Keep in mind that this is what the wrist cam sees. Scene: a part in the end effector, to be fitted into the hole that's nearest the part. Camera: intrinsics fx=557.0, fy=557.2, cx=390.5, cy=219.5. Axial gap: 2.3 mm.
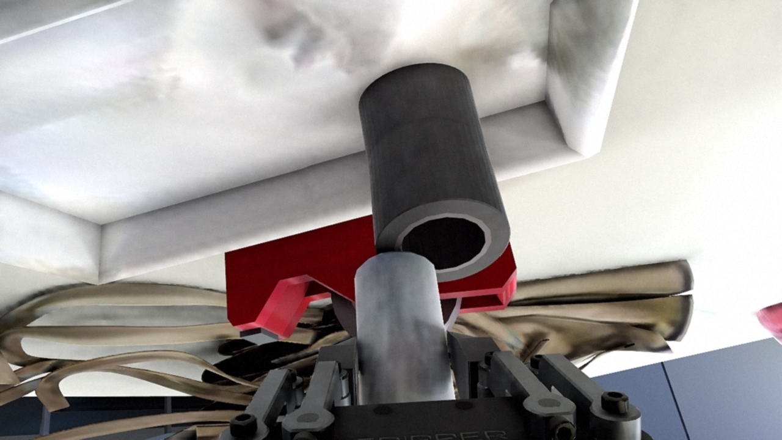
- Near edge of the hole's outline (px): (440, 217)
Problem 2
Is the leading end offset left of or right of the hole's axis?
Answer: Left
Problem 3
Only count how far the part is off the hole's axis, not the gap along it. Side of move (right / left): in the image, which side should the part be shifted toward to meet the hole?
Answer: Right
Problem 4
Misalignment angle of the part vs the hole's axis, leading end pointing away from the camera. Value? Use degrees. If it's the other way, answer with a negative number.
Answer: -1.5
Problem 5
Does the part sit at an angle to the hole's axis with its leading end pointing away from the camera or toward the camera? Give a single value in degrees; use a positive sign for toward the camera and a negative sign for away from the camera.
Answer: +1.5
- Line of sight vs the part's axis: 56.7°
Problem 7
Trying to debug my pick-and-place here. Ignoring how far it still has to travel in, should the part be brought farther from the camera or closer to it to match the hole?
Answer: Closer
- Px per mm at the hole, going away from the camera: 1.4
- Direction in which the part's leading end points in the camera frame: [-0.08, -0.78, 0.62]
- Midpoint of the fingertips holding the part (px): (401, 338)
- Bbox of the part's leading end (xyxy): [355, 248, 433, 292]
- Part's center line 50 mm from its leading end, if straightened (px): (406, 377)
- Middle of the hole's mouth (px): (443, 245)
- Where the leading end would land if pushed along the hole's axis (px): (394, 267)
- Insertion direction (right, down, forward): [-0.08, -0.76, 0.64]
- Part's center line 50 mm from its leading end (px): (405, 379)
